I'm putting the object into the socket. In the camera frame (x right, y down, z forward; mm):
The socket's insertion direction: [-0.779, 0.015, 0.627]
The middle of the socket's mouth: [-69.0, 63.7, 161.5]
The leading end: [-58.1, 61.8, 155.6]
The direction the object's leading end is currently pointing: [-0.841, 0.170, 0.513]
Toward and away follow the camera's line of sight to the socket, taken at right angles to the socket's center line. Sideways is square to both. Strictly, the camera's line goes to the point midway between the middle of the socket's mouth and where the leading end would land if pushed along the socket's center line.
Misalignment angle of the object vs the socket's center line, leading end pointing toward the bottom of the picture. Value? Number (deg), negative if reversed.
+12

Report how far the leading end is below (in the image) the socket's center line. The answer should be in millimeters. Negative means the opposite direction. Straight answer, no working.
-2.6

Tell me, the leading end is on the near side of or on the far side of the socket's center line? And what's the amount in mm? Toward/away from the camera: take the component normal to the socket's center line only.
far side, 0.9 mm

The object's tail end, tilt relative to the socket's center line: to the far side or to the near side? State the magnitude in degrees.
far side, 1°
